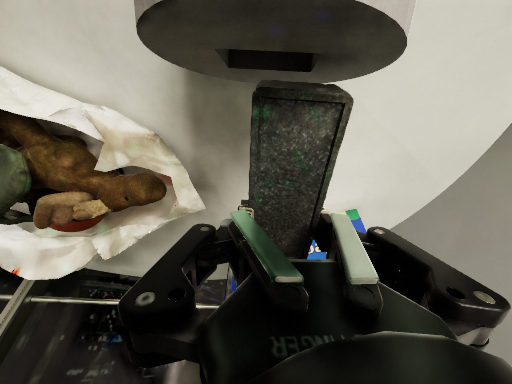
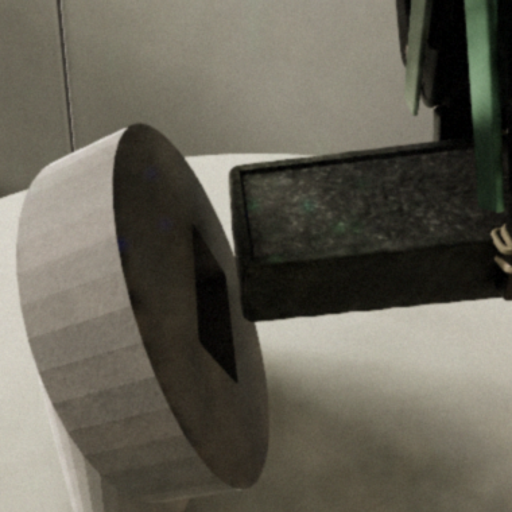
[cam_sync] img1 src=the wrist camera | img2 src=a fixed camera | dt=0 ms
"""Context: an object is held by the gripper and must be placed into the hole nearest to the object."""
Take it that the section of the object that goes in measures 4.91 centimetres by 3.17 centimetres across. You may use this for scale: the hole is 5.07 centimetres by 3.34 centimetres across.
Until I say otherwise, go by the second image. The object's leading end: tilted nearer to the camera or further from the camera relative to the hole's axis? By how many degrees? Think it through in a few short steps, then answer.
If it were straight, the object would be seen about 79° from end-on
It's seen about 91° from end-on
Its rear end leans 91 - 79 = 12° further from the camera, so its leading end points nearer to the camera
Final answer: Nearer, 12 deg

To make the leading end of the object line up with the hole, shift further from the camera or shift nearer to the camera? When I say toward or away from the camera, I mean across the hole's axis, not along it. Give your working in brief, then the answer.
The second image: leading end at (234, 244), hole at (214, 302)
The first image: leading end at (301, 84), hole at (268, 61)
Let g be the gap along the axis, d the offset away from the second image's camera, and s the offset downward in the second image
s ≈ -17.3 mm
In the second image it looks 12.7 mm out along the axis: 0.96 g + 0.27 d + 0.02 s = 12.7
In the first image it looks 18.0 mm across the axis (right is positive): 0.69 d - 0.72 s = 18.0
Solving: g = 11.3 mm, d = 8.0 mm
Final answer: Nearer

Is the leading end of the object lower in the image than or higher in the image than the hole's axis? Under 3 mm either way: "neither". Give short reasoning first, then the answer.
Leading end at (234, 244), hole at (214, 302)
Gap along the axis ≈ 11.3 mm
Pushed straight in, it lands at (205, 254)
Its miss has a component of 48.3 px toward the top of the picture
Scale that way ≈ 2.79 px/mm
Offset = 48.3 / 2.79 = 17.3 mm
Final answer: Higher

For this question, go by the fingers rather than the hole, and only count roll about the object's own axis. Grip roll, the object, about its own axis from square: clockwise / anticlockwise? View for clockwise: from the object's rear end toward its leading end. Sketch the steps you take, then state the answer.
Across its leading end, its midline runs from (229, 202) to (240, 295)
Square in the fingers, that would run from (229, 208) to (239, 289)
So it's rolled about 8° anticlockwise
Final answer: Anticlockwise

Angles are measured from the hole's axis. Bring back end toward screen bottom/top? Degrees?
Toward screen top, 12°

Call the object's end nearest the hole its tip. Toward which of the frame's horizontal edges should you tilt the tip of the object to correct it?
Toward the bottom edge
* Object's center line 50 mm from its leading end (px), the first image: (288, 169)
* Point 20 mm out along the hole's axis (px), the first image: (265, 102)
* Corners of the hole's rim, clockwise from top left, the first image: (213, 48), (323, 53), (310, 72), (228, 68)
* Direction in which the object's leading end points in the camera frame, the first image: [0.05, -0.82, -0.57]
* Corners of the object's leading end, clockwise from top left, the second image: (226, 167), (238, 263), (241, 321), (231, 231)
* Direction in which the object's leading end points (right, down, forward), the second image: [-0.99, 0.10, 0.06]
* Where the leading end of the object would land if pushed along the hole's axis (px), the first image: (304, 60)

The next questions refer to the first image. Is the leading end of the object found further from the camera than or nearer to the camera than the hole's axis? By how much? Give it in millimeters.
Nearer, 4.9 mm
